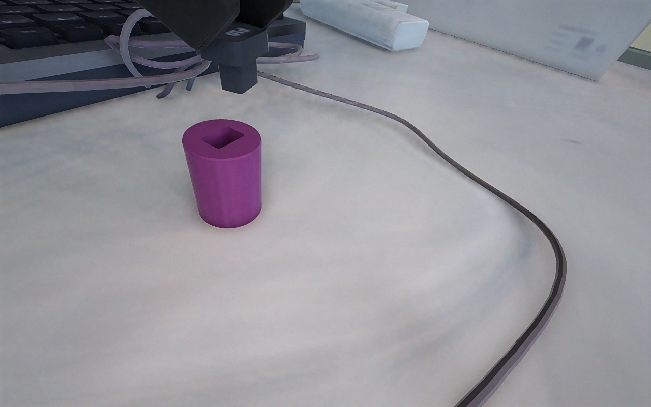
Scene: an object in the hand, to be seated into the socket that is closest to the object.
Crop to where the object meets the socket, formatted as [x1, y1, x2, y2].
[160, 0, 370, 210]
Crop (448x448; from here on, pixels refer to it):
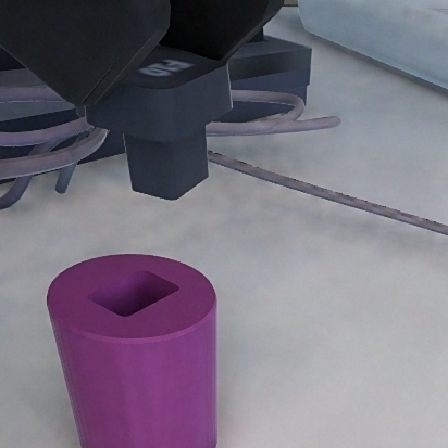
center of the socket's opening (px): [134, 292]
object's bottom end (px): [171, 182]
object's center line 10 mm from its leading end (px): [160, 83]
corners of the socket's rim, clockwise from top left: [83, 296], [143, 268], [182, 288], [124, 318]
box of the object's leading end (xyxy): [128, 164, 211, 201]
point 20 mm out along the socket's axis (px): [114, 120]
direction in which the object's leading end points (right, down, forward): [-0.11, 0.70, 0.71]
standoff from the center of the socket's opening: 13.5 mm
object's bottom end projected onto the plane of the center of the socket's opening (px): [177, 286]
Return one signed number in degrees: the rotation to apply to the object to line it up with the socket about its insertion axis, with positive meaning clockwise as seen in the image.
13
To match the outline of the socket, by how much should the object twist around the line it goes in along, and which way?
Clockwise, 13°.
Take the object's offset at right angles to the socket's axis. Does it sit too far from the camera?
Yes.
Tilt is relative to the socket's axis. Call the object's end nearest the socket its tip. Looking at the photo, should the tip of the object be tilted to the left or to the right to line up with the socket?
To the left.
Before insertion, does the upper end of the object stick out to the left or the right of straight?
left
